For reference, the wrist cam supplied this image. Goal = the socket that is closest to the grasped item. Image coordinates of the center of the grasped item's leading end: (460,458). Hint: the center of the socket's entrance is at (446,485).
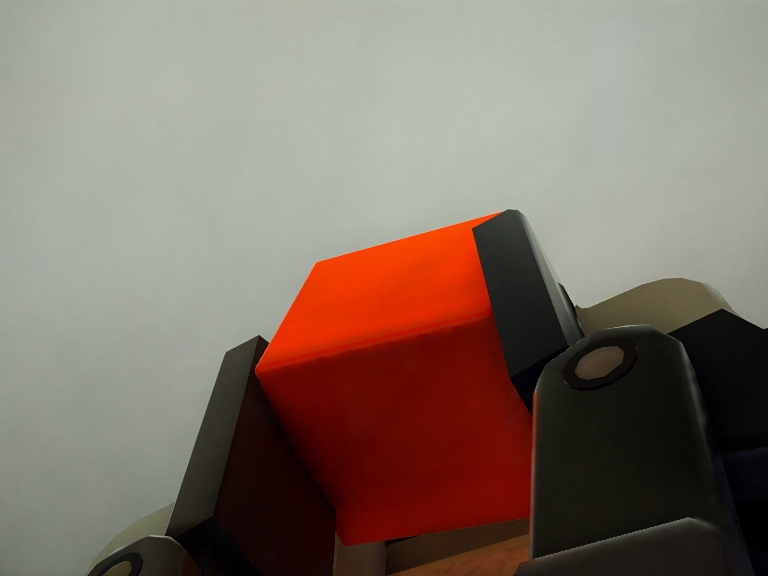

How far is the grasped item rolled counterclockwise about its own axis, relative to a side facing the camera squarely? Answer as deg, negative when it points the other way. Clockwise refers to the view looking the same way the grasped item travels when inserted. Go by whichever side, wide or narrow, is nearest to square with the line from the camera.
-18.8

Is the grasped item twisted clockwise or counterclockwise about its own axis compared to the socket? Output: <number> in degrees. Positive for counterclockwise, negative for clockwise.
-11.1

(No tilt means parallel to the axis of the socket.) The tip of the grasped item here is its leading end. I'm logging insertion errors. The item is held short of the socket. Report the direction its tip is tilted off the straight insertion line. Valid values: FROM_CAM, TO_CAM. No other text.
FROM_CAM

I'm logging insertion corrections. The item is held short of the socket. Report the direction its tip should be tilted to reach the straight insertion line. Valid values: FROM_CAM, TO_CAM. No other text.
TO_CAM

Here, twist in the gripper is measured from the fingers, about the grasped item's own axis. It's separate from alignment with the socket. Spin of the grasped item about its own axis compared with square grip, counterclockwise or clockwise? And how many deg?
Clockwise, 10.4 degrees

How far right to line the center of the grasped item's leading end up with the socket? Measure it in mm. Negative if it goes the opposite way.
-3.3

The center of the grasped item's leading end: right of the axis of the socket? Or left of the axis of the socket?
Right
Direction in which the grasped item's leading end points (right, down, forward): [0.34, 0.86, 0.38]
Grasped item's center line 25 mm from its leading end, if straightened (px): (399,303)
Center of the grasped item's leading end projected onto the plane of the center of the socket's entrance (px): (467,478)
